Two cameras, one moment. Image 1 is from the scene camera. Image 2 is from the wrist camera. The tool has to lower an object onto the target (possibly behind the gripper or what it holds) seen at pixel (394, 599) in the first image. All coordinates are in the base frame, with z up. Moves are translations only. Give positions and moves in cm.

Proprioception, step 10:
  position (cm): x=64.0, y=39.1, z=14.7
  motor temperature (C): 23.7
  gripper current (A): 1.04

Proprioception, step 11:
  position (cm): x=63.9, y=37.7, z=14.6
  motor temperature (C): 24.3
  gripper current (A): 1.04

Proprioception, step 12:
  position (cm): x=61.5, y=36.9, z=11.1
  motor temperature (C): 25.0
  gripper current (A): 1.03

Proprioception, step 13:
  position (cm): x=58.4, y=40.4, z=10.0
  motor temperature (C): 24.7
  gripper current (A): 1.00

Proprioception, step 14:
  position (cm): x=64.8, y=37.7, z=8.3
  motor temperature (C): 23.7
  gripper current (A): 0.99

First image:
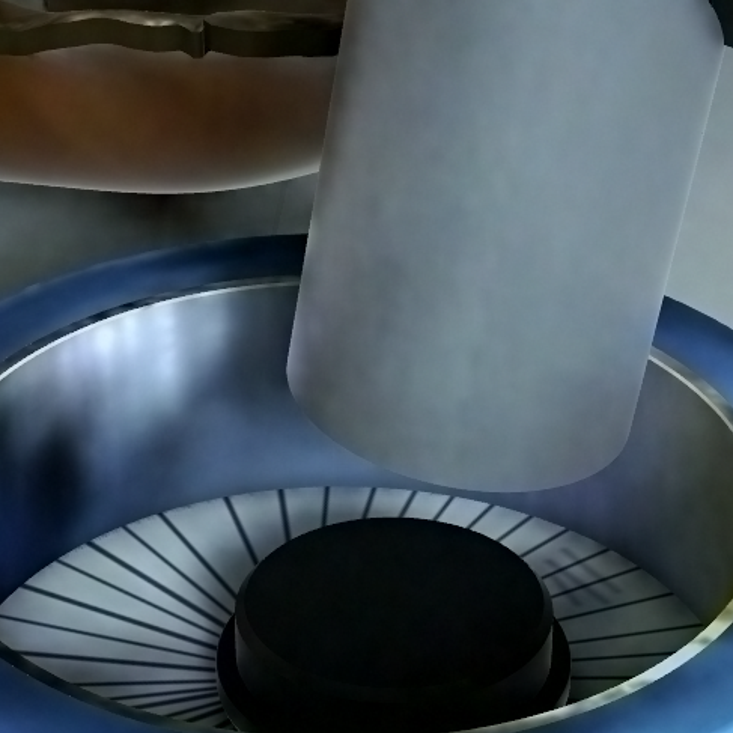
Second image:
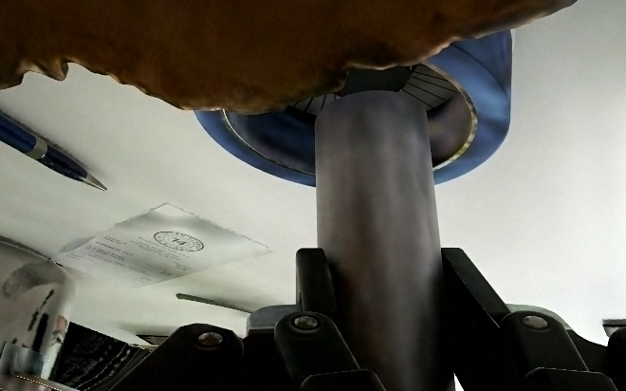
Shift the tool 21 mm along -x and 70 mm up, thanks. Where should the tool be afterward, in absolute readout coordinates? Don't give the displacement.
x=62.7, y=37.7, z=15.3
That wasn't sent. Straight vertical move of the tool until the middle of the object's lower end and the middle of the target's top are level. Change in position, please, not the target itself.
x=0.0, y=0.0, z=-2.0
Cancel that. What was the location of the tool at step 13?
x=58.4, y=40.4, z=10.0
